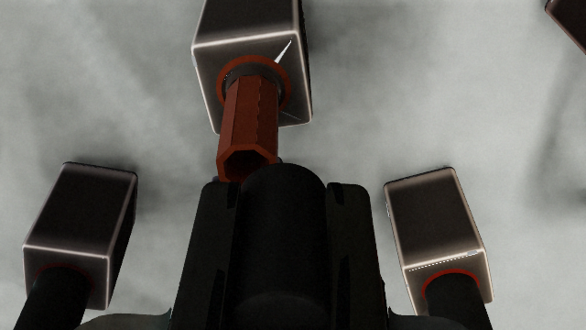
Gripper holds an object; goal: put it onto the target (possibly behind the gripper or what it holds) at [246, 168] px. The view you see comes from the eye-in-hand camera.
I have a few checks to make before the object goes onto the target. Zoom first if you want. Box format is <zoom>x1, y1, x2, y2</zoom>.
<zoom>110, 30, 410, 330</zoom>
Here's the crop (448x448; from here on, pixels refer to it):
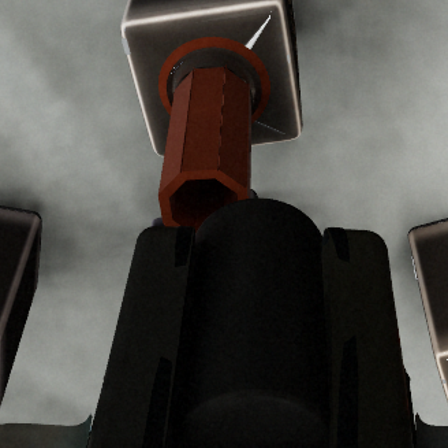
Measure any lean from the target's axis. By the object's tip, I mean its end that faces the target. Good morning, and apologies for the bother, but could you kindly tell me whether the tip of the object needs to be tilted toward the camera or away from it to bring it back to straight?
Toward
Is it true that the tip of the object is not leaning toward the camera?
Yes
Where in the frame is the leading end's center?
(258, 255)
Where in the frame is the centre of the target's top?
(204, 206)
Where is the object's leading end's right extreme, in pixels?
(325, 258)
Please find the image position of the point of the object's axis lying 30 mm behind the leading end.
(257, 426)
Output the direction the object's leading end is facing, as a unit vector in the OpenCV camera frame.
[-0.01, -0.49, 0.87]
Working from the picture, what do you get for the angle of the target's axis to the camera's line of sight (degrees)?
37 degrees
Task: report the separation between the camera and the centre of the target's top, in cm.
11.8 cm
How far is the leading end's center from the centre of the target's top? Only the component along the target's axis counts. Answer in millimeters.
10.1 mm
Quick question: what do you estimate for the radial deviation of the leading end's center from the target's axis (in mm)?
7.3 mm
